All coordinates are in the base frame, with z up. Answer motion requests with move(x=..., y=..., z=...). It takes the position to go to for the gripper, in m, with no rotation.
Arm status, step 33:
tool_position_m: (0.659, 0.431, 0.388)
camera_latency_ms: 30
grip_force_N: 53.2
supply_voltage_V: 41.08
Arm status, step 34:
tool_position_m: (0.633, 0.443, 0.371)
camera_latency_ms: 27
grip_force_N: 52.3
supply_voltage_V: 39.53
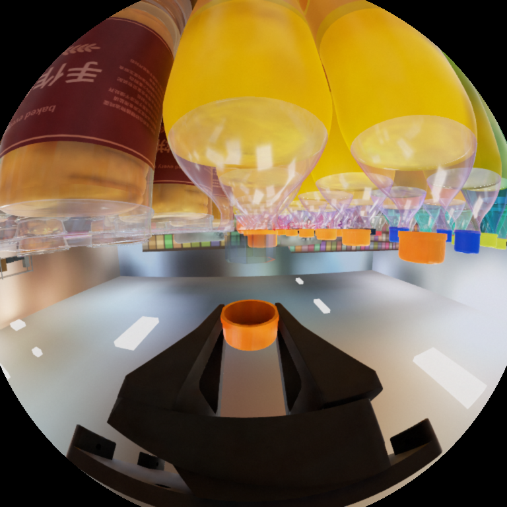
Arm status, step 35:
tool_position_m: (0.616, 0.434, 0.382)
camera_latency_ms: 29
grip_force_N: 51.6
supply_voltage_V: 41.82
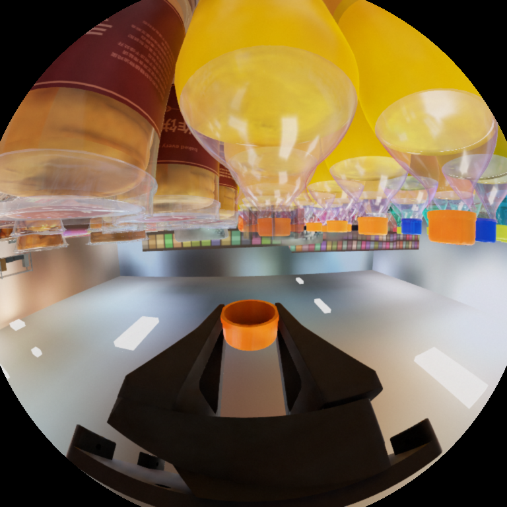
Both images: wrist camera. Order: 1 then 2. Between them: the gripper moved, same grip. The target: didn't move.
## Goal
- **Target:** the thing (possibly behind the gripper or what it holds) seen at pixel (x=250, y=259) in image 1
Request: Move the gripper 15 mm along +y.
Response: move(x=0.616, y=0.449, z=0.382)

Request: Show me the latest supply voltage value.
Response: 41.82 V

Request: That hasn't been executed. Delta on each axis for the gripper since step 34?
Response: (-0.017, -0.009, 0.011)
